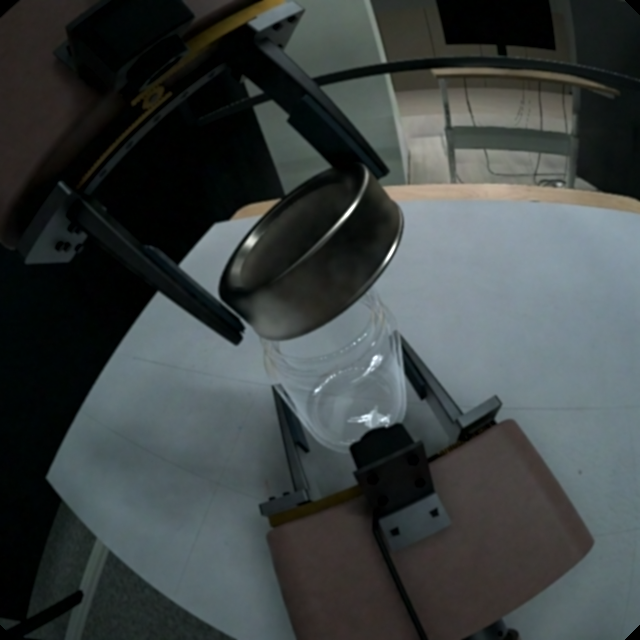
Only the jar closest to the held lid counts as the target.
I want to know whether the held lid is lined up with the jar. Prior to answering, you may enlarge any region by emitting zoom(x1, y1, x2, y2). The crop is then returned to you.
zoom(80, 150, 410, 480)
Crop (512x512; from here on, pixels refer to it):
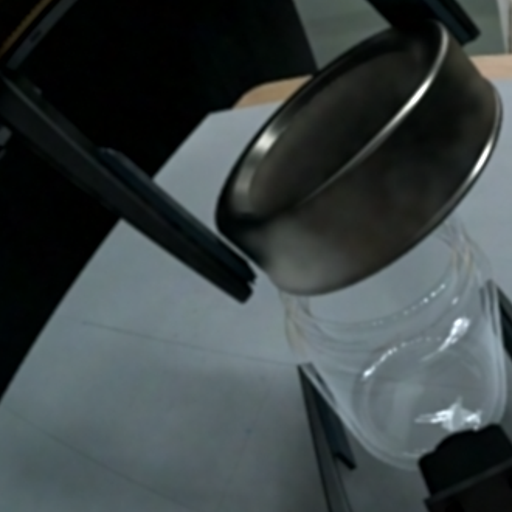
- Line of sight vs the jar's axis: 47.5 deg
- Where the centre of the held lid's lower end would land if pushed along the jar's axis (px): (400, 257)
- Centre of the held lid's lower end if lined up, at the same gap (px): (333, 166)
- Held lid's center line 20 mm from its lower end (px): (318, 115)
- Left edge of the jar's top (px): (275, 282)
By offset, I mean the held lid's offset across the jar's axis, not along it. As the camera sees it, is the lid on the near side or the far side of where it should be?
the near side
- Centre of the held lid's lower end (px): (371, 171)
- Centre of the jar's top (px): (366, 248)
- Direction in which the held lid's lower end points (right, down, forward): [0.61, 0.56, 0.56]
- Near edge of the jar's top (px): (391, 323)
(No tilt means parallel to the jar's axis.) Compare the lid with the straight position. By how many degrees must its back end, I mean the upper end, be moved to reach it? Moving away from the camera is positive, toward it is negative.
-7.0°
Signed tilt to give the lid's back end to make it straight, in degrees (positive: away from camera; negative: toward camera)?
-7.0°
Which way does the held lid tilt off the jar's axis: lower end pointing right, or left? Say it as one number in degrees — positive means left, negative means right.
-21.0
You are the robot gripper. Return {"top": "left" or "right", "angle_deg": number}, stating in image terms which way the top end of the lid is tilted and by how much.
{"top": "left", "angle_deg": 21.0}
